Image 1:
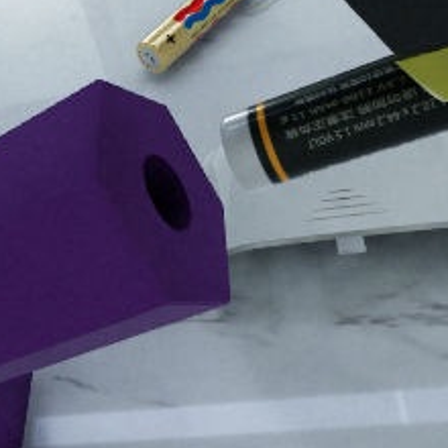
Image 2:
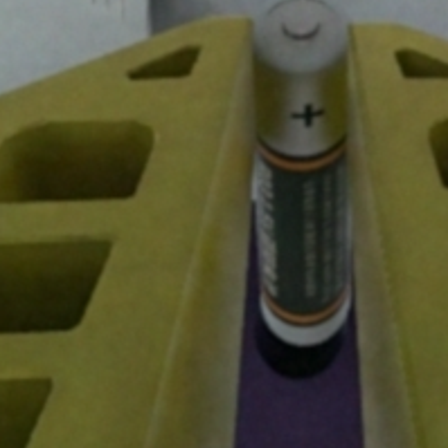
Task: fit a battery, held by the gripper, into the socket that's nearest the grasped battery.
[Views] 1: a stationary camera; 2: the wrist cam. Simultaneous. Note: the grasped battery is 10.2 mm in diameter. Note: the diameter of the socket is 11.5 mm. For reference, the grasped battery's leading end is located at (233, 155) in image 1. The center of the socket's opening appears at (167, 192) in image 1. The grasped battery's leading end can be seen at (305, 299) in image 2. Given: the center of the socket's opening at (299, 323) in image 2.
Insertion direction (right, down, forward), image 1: [-0.75, 0.38, 0.54]
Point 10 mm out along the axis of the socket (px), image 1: (233, 162)

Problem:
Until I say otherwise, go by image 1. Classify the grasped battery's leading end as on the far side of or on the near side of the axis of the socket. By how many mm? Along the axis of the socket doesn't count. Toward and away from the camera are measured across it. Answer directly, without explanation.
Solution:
Near side, 1.7 mm

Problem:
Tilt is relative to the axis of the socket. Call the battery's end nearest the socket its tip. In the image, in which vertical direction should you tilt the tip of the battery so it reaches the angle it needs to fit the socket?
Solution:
Down
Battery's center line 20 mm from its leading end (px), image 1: (401, 98)

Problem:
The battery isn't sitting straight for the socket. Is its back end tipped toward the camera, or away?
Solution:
Away

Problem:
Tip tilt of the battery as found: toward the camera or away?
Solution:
As found, the tip is tilted 5.0° toward the camera.
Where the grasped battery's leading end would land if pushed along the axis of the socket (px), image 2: (306, 338)
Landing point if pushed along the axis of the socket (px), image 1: (160, 189)
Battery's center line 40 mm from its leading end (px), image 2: (301, 53)
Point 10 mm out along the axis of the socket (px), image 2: (299, 286)

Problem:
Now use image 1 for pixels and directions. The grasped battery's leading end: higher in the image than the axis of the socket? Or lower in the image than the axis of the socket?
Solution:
Higher
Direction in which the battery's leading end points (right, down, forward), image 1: [-0.83, 0.29, 0.47]

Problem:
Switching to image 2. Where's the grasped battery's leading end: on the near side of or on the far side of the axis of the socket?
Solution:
Near side

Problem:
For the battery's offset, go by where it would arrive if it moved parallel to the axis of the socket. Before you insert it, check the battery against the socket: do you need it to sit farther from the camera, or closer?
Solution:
Farther
